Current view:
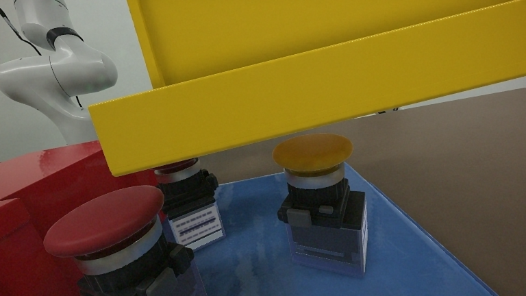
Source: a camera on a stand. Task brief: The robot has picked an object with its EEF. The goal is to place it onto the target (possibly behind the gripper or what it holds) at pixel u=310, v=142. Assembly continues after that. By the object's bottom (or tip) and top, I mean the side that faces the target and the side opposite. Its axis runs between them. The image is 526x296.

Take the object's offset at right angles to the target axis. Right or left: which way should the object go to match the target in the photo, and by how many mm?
Left, 2.6 mm
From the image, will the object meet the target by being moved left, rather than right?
Yes
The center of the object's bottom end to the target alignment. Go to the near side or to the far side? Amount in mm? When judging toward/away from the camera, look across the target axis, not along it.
near side, 1.1 mm
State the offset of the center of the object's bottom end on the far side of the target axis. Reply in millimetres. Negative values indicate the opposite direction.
1.1
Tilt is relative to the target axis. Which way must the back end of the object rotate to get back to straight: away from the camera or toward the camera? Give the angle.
Toward the camera, 8°
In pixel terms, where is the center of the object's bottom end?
[311, 111]
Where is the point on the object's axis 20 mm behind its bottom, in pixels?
[303, 69]
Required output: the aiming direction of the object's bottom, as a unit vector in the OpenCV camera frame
[0.24, 0.96, 0.15]
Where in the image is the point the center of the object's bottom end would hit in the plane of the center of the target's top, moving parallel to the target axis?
[315, 140]
